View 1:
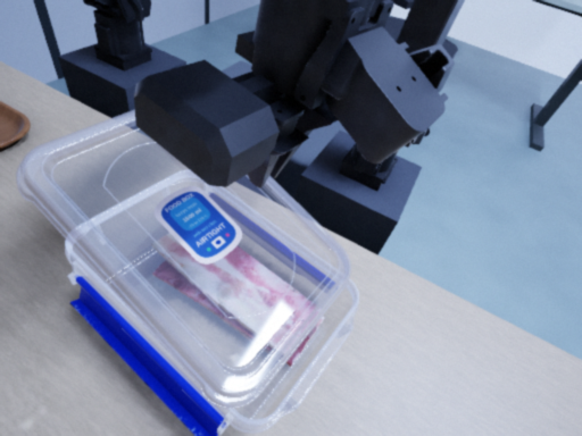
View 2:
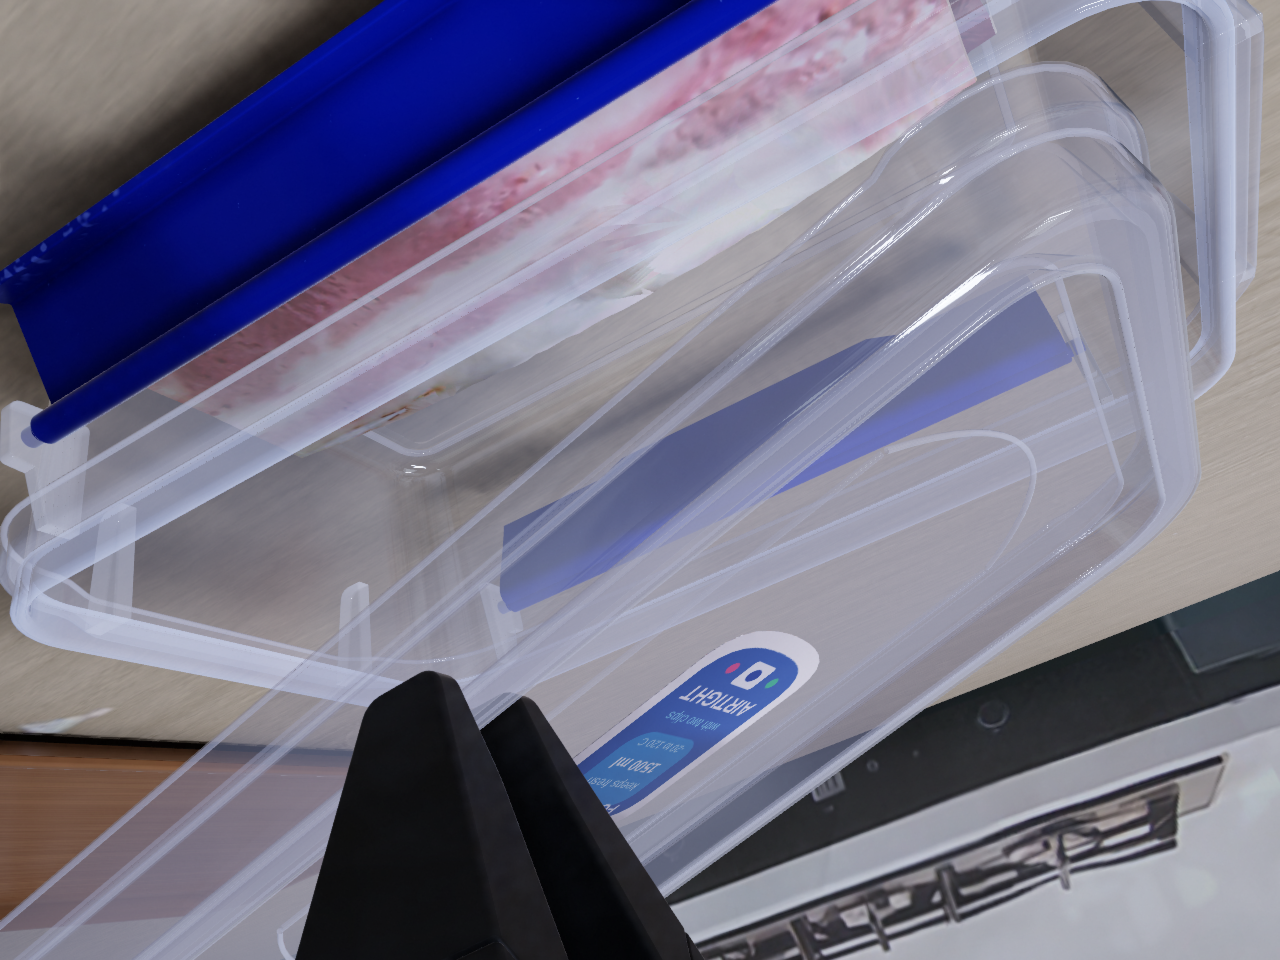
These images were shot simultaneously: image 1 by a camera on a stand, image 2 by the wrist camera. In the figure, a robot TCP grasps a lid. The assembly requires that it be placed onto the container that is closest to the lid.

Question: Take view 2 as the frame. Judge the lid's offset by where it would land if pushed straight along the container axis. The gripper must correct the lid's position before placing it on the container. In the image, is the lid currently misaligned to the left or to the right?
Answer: To the left

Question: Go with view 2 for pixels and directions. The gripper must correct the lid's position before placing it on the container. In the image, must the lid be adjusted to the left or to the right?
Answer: To the right

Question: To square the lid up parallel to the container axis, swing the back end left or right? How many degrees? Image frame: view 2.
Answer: left, 15 deg

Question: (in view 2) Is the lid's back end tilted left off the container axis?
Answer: no

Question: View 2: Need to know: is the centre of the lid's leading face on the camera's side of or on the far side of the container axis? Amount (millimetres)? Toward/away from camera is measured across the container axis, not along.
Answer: far side, 6 mm

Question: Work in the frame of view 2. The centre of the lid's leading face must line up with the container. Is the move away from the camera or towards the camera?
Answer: towards

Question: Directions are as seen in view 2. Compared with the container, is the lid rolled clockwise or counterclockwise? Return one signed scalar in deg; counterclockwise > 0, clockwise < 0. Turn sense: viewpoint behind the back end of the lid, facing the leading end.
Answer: 0

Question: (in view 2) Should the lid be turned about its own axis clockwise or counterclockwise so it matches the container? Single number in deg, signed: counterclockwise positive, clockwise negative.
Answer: 0

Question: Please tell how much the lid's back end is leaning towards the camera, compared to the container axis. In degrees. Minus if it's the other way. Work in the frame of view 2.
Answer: 6

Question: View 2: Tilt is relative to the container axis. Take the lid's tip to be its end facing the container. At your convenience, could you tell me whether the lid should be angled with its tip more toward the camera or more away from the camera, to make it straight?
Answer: Toward
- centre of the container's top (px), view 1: [216, 265]
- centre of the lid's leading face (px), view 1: [201, 228]
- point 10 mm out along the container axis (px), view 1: [216, 257]
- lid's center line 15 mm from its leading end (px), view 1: [205, 218]
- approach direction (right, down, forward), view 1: [-0.18, 0.66, 0.73]
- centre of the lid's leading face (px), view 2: [637, 682]
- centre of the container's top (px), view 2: [668, 496]
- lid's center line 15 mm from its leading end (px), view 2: [679, 755]
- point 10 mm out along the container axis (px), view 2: [683, 545]
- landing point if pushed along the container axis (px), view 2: [598, 529]
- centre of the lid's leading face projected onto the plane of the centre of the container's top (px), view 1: [202, 253]
